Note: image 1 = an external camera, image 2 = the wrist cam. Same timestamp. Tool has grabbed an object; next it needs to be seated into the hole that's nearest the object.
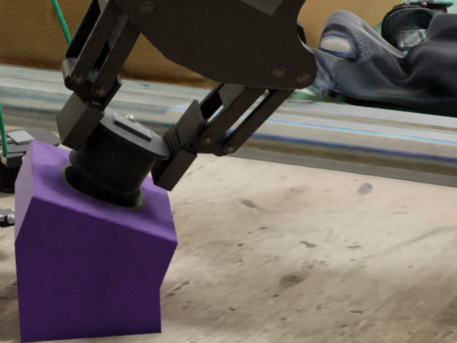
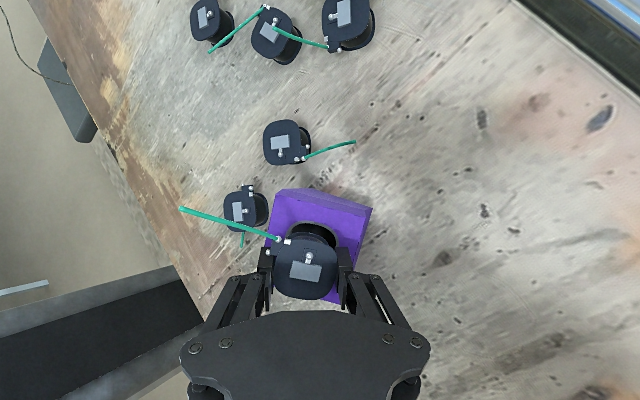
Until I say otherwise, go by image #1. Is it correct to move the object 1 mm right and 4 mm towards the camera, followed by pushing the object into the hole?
No. That move goes the wrong way. Tilt the object's rear end 9° left and 4° towards the camera, pivoting on its leading end. Move the object 1 mm right and 4 mm away from the camera. Then guide it straight in.
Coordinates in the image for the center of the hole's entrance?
x=103, y=186
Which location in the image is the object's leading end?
x=103, y=176
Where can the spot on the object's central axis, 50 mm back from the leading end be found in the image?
x=166, y=67
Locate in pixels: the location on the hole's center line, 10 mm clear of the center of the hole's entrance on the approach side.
x=112, y=163
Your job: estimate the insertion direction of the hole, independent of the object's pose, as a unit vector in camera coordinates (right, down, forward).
[-0.36, 0.88, 0.30]
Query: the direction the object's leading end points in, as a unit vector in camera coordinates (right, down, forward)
[-0.50, 0.84, 0.22]
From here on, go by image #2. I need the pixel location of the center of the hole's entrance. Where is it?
x=310, y=248
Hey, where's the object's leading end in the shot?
x=304, y=256
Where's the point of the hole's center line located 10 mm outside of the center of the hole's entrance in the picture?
x=308, y=253
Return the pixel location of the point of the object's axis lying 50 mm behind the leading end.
x=307, y=296
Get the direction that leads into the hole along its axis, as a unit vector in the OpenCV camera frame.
[0.09, -0.20, 0.98]
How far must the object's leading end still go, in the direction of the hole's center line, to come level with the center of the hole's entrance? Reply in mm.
6 mm
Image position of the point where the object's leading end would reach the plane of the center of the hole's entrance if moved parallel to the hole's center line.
x=305, y=252
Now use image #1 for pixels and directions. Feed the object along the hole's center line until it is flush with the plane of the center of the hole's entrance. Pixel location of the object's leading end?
x=98, y=188
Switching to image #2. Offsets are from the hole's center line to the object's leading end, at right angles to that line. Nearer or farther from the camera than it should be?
farther
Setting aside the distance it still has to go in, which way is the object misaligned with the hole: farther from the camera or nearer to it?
Farther
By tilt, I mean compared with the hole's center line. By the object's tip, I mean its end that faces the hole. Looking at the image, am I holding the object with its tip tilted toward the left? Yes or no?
Yes
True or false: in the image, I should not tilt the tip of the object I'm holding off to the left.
True
